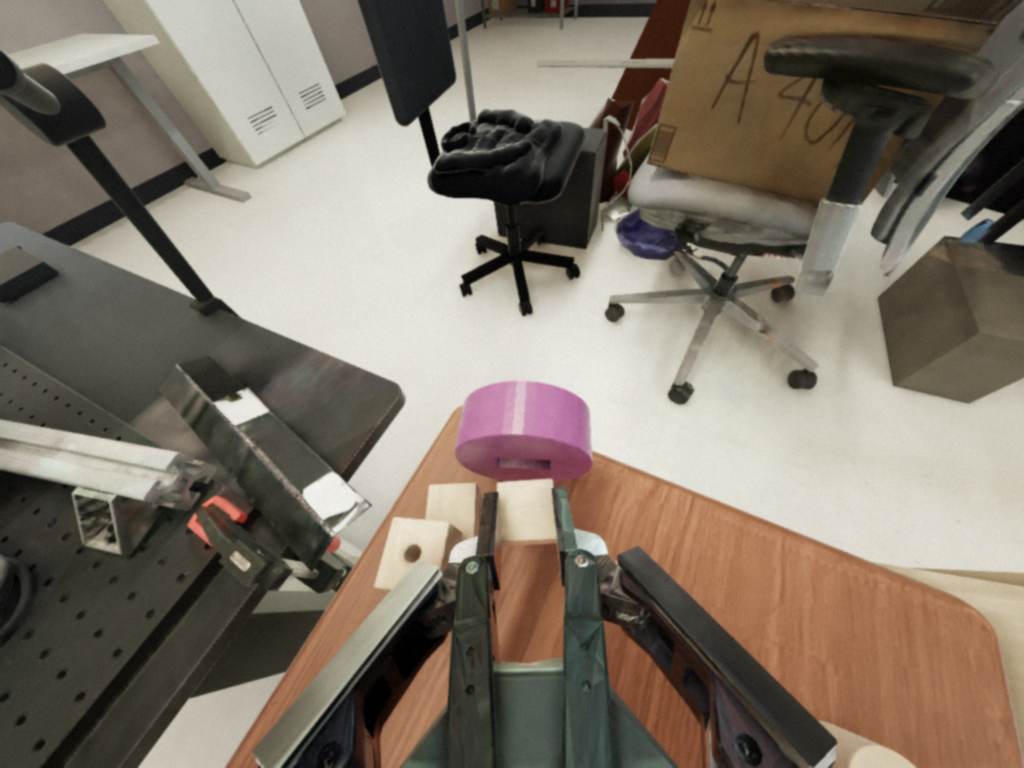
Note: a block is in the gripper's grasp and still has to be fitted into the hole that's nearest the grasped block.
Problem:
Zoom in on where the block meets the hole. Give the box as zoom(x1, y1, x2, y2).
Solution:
zoom(460, 420, 600, 560)
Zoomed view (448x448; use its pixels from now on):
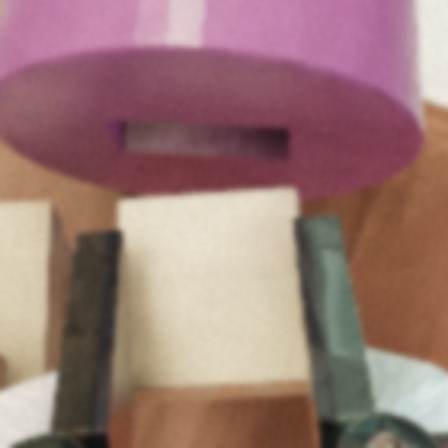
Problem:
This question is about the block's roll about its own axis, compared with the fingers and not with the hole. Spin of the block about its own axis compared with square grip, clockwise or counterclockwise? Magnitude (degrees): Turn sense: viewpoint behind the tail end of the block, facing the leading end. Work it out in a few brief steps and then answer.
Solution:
Across its leading end, its midline runs from (122, 211) to (296, 198)
Square in the fingers, that would run from (122, 211) to (296, 198)
So it's rolled about 0°
=> 0°
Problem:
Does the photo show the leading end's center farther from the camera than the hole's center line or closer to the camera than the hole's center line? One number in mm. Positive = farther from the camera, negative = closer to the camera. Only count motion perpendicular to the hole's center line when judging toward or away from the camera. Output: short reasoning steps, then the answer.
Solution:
Leading end at (209, 204), hole at (200, 140)
Gap along the axis ≈ 11.9 mm
Pushed straight in, it lands at (213, 136)
Its miss has a component of 4.2 px closer to the camera
Scale that way ≈ 1.92 px/mm
Offset = 4.2 / 1.92 = 2.2 mm
=> -2.2
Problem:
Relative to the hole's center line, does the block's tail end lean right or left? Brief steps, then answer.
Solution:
Leading end at (209, 204)
20 mm back along its center line: (217, 330)
If it were straight, that would be at (201, 330)
The difference has a component of 15.2 px right
At about 6.28 px/mm, that's 15.2 / 6.28 = 2.4 mm
Its tail end leans asin(2.4 / 20) = 7° that way, so its leading end points left
=> Right
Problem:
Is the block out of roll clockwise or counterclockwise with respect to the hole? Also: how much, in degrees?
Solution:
Counterclockwise, 1°
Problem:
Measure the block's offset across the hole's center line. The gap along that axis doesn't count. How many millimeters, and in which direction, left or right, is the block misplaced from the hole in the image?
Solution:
2.3 mm, right
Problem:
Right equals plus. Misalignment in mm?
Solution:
2.3 mm
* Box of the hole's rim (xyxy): [106, 119, 289, 159]
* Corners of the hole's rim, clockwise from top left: (106, 119), (289, 128), (288, 159), (118, 151)
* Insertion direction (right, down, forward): [0.08, -0.84, 0.54]
